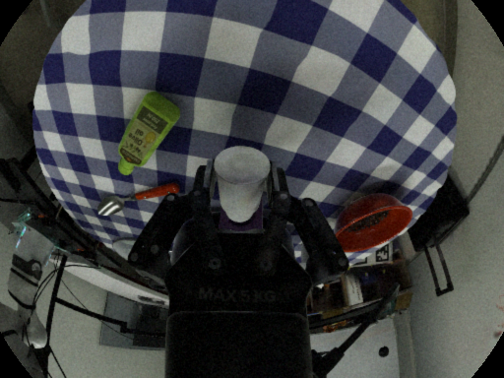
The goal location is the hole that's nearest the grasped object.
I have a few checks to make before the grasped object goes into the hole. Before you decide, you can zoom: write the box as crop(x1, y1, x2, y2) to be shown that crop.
crop(180, 140, 310, 270)
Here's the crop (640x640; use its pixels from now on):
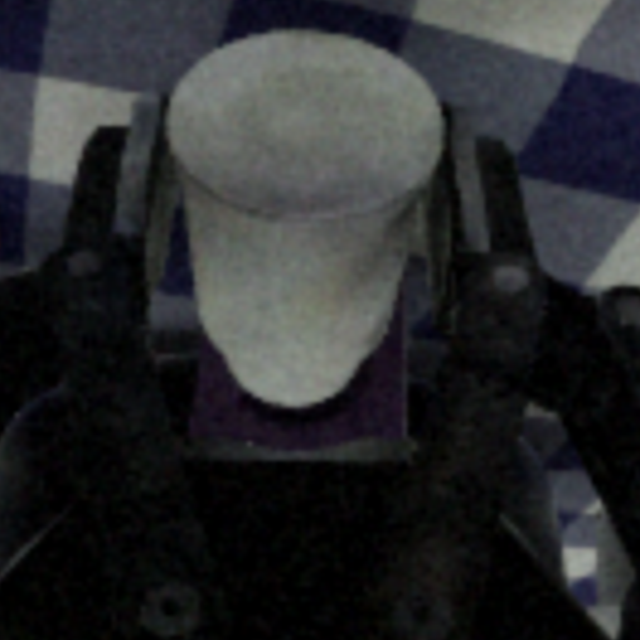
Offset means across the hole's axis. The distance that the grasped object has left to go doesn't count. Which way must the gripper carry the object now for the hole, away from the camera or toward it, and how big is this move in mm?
Away from the camera, 21.7 mm.
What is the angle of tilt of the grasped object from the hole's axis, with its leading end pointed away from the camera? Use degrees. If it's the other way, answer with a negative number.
+2
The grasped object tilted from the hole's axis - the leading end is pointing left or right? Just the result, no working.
Left
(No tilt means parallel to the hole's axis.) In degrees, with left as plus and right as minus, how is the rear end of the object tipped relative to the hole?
-9°
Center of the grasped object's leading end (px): x=292, y=354
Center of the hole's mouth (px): x=301, y=364
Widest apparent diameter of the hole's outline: 144 px
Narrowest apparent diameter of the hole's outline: 118 px
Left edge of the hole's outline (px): x=230, y=379
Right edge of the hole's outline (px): x=371, y=348
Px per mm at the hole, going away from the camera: 3.2
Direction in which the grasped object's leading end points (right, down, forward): [-0.08, 0.65, 0.76]
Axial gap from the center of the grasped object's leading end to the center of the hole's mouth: 36.5 mm
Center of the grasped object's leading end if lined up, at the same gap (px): x=281, y=277
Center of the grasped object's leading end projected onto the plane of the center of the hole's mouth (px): x=311, y=435
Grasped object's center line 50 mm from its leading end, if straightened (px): x=256, y=198
